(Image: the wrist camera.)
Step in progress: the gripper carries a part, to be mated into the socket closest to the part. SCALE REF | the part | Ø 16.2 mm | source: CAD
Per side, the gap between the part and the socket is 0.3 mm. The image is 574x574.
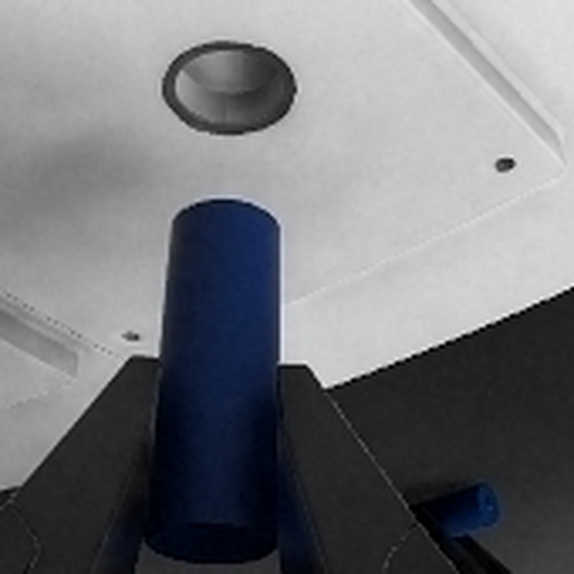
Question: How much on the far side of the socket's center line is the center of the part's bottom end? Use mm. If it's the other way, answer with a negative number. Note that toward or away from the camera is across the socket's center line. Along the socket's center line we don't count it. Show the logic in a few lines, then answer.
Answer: Leading end at [225, 229], socket at [229, 90]
Gap along the axis ≈ 21.7 mm
Pushed straight in, it lands at [229, 121]
Its miss has a component of 31.7 px to the far side
Scale that way ≈ 4.28 px/mm
Offset = 31.7 / 4.28 = 7.4 mm
Answer: 7.4
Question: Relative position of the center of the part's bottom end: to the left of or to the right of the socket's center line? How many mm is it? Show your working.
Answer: Leading end at [225, 229], socket at [229, 90]
Gap along the axis ≈ 21.7 mm
Pushed straight in, it lands at [229, 121]
Its miss has a component of 1.7 px right
Scale that way ≈ 6.28 px/mm
Offset = 1.7 / 6.28 = 0.3 mm
Answer: right, 0.3 mm
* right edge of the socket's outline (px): [284, 92]
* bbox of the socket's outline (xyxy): [175, 50, 283, 126]
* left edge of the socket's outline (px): [174, 87]
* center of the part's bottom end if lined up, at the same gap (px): [224, 198]
